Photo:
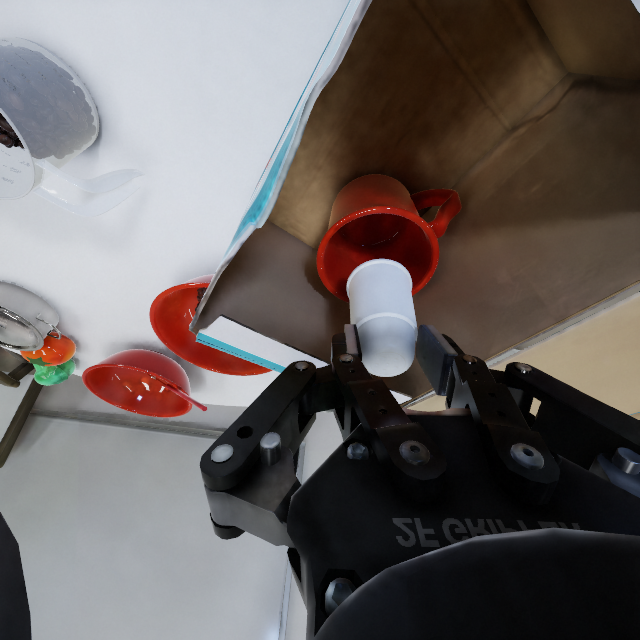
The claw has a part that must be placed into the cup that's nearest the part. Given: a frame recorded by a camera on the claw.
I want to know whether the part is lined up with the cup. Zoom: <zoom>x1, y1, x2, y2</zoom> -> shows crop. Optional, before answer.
<zoom>300, 200, 560, 460</zoom>
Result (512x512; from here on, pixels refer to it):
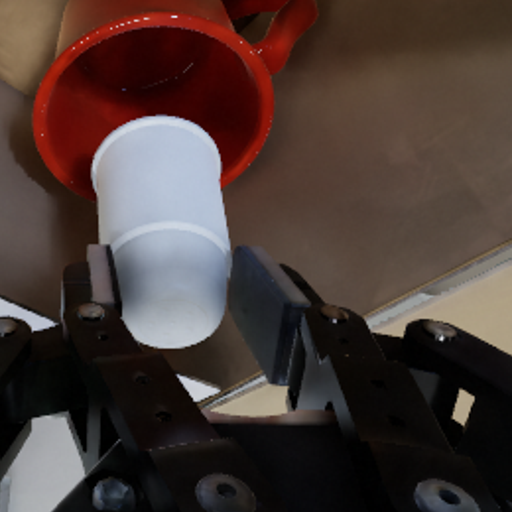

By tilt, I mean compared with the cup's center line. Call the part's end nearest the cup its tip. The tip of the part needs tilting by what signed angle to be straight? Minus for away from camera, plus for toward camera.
+5°

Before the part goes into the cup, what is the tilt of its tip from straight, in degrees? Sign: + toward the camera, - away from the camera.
-5°

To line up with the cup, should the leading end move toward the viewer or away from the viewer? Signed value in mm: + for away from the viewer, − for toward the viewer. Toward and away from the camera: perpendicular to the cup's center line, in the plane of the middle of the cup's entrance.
-3.2
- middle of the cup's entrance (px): [150, 128]
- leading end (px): [154, 168]
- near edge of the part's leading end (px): [149, 114]
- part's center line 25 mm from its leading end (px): [159, 213]
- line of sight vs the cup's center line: 37°
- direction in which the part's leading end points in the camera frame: [0.08, -0.67, 0.74]
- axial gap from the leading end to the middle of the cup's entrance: 20.1 mm
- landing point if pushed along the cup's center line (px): [151, 134]
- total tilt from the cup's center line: 5°
